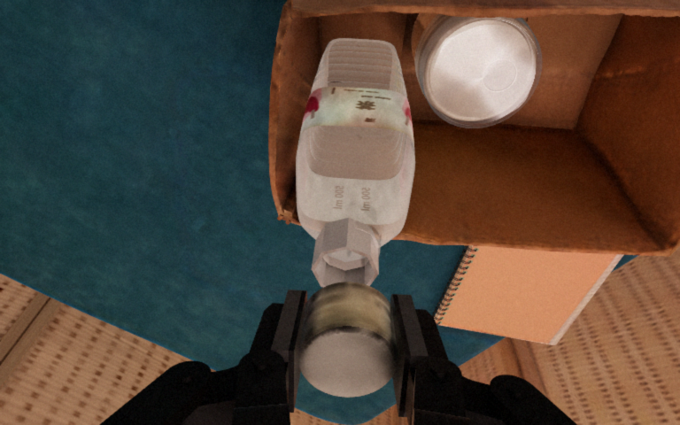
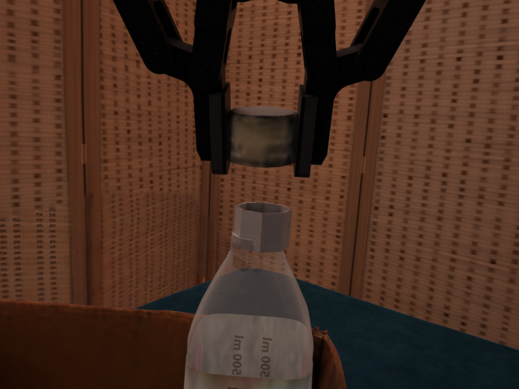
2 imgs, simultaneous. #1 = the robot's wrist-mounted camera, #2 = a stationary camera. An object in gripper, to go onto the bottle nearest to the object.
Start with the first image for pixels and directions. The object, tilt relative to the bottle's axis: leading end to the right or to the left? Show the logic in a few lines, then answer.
Leading end at [348, 318]
20 mm back along its center line: [348, 361]
If it were straight, that would be at [345, 368]
The difference has a component of 1.8 px to the right
At about 3.18 px/mm, that's 1.8 / 3.18 = 0.6 mm
Its rear end leans asin(0.6 / 20) = 2° that way, so its leading end points to the left
Final answer: left

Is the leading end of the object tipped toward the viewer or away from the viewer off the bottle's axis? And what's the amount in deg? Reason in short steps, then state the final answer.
Leading end at [348, 318]
20 mm back along its center line: [348, 361]
If it were straight, that would be at [345, 368]
The difference has a component of 6.4 px toward the viewer
At about 1.88 px/mm, that's 6.4 / 1.88 = 3.4 mm
Its rear end leans asin(3.4 / 20) = 10° that way, so its leading end points away from the viewer
Final answer: 10 degrees away

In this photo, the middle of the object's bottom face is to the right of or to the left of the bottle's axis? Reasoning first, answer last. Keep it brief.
Leading end at [348, 318], bottle at [345, 271]
Gap along the axis ≈ 22.9 mm
Pushed straight on, it lands at [350, 272]
Its miss has a component of 5.4 px to the right
Scale that way ≈ 2.54 px/mm
Offset = 5.4 / 2.54 = 2.1 mm
Final answer: right

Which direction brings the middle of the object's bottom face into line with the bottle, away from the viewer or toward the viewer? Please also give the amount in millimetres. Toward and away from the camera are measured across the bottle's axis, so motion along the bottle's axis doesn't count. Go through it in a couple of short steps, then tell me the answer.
The first image: leading end at [348, 318], bottle at [345, 271]
The second image: leading end at [261, 157], bottle at [263, 207]
Let g be the gap along the axis, d the offset away from the first image's camera, and s the offset to the right in the first image
s ≈ 2.1 mm
In the first image it looks 16.4 mm out along the axis: 0.7 g + 0.71 d - 0.01 s = 16.4
In the second image it looks 22.5 mm out along the axis: 0.98 g + 0.2 d = 22.5
Solving: g = 22.8 mm, d = 0.6 mm
Final answer: 0.6 mm toward
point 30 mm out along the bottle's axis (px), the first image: [341, 334]
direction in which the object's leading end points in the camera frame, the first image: [0.02, -0.46, 0.89]
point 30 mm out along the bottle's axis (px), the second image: [267, 142]
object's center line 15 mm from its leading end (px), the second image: [262, 125]
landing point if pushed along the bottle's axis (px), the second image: [258, 206]
